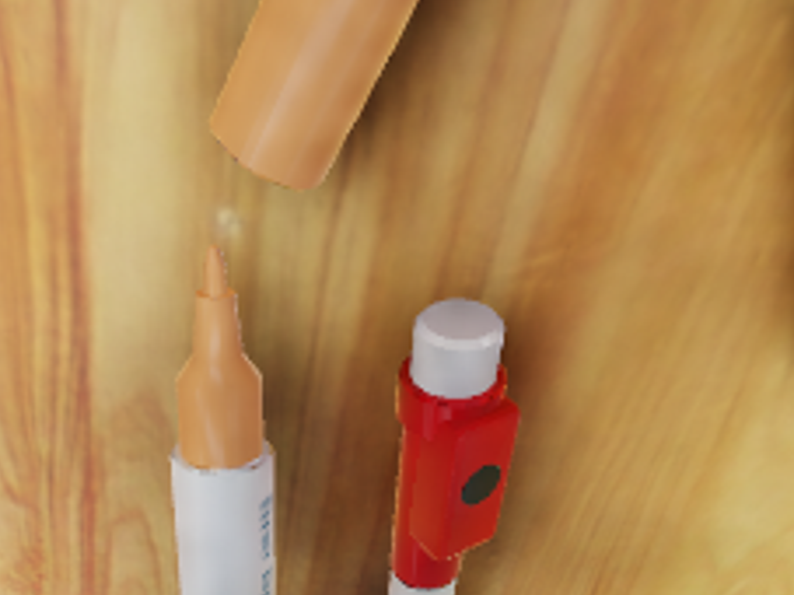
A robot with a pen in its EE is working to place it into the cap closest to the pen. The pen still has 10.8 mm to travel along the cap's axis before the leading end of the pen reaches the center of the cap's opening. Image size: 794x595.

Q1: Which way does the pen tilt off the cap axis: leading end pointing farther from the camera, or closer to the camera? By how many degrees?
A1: farther, 8 degrees
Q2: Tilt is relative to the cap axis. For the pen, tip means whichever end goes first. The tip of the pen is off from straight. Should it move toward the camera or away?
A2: toward
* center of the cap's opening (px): (265, 154)
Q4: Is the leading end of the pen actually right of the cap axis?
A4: no
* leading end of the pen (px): (213, 245)
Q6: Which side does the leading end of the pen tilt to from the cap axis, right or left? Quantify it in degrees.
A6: left, 28 degrees
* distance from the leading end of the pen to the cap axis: 1 mm
